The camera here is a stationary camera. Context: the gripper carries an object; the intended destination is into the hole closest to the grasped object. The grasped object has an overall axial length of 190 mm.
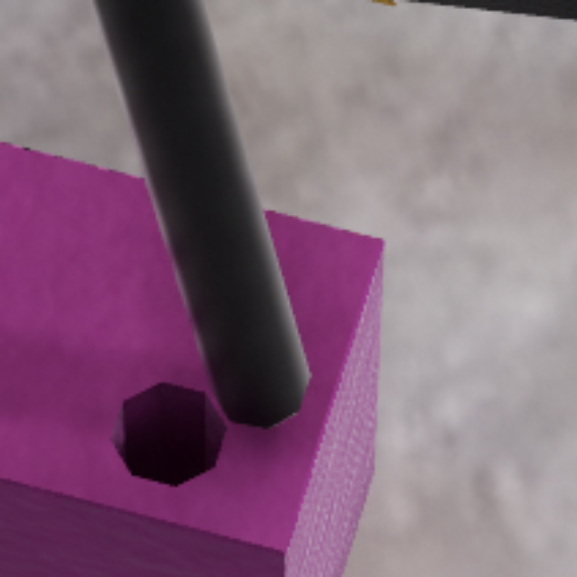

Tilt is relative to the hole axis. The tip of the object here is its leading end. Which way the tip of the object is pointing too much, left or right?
It points too much to the right.
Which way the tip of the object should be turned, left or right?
It should be turned to the left.
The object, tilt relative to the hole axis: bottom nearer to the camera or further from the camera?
nearer
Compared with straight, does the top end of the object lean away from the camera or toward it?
away
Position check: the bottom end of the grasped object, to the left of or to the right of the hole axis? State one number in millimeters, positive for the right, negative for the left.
8
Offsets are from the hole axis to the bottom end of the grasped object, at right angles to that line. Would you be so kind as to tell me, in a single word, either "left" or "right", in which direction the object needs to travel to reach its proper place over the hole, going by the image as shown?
left
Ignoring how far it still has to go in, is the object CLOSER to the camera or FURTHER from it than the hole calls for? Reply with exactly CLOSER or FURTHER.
FURTHER
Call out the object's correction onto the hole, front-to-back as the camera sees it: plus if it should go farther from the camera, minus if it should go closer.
-2 mm
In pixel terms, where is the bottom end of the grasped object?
[264, 394]
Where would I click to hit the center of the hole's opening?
[168, 434]
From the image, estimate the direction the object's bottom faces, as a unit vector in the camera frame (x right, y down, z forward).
[0.11, 0.46, 0.88]
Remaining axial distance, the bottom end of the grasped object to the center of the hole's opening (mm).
3 mm
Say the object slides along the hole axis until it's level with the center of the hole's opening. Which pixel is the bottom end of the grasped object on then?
[263, 410]
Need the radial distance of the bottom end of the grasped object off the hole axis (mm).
9
